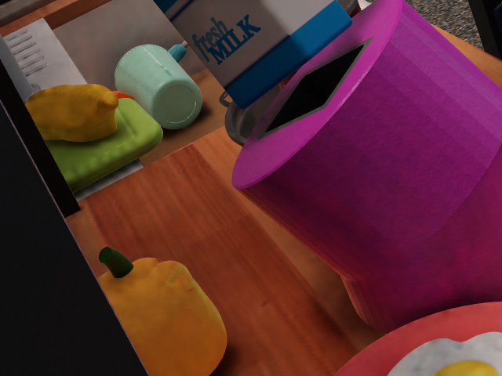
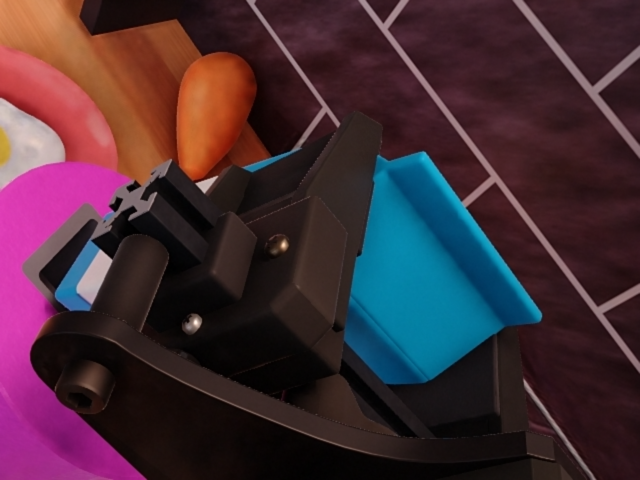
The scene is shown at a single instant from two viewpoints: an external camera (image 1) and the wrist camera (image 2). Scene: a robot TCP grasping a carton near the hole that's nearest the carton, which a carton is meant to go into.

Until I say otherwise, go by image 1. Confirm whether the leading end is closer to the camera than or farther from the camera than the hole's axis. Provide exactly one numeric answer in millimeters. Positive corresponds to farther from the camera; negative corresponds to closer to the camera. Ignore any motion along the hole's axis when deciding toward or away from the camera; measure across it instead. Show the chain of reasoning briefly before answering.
Image 1: leading end at (297, 68), hole at (313, 90)
Image 2: leading end at (144, 308), hole at (124, 311)
Let g be the gap along the axis, d the offset away from image 1's camera, and s the offset downward in image 1
s ≈ -2.0 mm
In image 1 it looks 8.6 mm out along the axis: 0.98 g + 0.21 d = 8.6
In image 2 it looks 1.3 mm across the axis (down is positive): 0.99 d + 0.12 s = 1.3
Solving: g = 8.4 mm, d = 1.6 mm
So: 1.6
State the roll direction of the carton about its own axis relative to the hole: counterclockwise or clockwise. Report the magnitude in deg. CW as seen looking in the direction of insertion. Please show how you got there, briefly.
Across its leading end, its midline runs from (274, 87) to (319, 50)
Matched to the hole, that would run from (270, 90) to (323, 47)
So it's rolled about 13° counterclockwise
So: 13 degrees counterclockwise
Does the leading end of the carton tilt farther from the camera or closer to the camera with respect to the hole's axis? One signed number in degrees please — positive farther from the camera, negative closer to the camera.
-10
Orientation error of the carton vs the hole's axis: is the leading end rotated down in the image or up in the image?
down
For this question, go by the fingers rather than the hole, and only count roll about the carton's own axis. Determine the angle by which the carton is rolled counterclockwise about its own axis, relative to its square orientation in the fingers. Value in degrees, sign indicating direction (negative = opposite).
1
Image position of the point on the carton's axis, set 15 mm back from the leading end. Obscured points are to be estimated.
(269, 32)
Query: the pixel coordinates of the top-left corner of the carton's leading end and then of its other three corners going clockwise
(240, 113), (285, 76), (356, 21), (310, 59)
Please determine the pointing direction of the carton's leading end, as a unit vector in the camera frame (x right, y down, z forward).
[0.62, 0.78, 0.07]
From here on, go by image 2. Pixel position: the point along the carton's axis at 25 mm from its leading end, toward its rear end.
(212, 295)
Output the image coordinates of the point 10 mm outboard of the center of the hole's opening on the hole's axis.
(151, 298)
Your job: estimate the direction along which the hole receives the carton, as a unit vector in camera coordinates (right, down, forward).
[-0.80, 0.36, 0.47]
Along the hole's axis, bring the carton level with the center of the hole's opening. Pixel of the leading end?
(121, 319)
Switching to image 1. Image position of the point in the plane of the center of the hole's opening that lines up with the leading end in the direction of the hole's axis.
(316, 84)
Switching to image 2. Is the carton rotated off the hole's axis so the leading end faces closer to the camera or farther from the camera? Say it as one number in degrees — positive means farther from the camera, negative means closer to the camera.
12
